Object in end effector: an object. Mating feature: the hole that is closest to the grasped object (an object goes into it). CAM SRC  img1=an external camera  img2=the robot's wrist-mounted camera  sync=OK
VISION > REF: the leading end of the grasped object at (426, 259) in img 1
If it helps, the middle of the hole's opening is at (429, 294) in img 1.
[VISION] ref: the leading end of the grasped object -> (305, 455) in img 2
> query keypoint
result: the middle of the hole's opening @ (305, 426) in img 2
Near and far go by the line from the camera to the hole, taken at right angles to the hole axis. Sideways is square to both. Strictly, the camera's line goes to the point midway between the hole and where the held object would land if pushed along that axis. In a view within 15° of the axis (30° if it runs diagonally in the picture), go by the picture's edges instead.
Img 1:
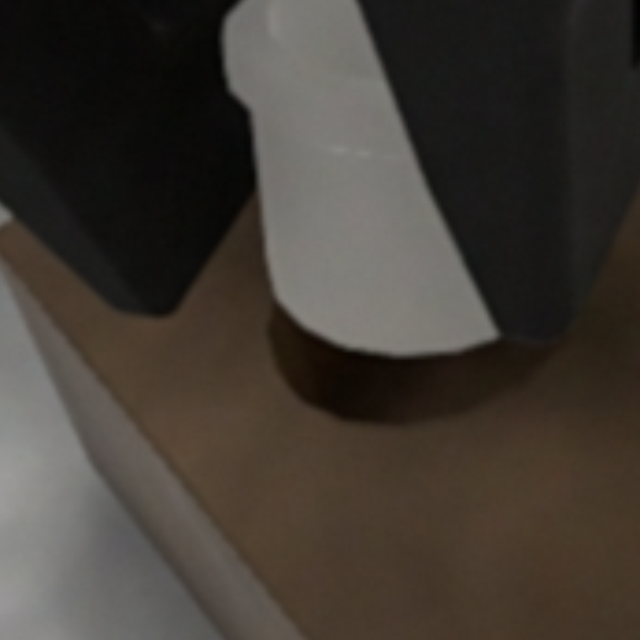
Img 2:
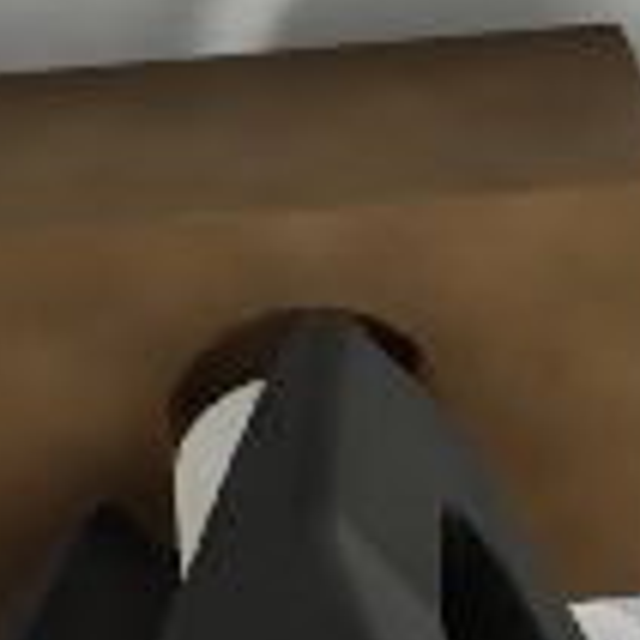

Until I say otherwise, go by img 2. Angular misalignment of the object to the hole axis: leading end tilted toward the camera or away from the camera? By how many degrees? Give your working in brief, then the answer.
Leading end at (305, 455)
10 mm back along its center line: (327, 579)
If it were straight, that would be at (323, 551)
The difference has a component of 30.8 px away from the camera
At about 13.22 px/mm, that's 30.8 / 13.22 = 2.3 mm
Its tail end leans asin(2.3 / 10) = 13° that way, so its leading end points toward the camera
Final answer: Toward, 13°
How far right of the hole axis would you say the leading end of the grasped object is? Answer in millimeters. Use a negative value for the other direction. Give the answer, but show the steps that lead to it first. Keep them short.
Leading end at (305, 455), hole at (305, 426)
Gap along the axis ≈ 2.7 mm
Pushed straight in, it lands at (301, 431)
Its miss has a component of 4.7 px left
Scale that way ≈ 15.61 px/mm
Offset = 4.7 / 15.61 = 0.3 mm
Final answer: -0.3
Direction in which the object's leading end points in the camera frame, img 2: [-0.14, -0.66, 0.74]
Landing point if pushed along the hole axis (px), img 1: (437, 293)
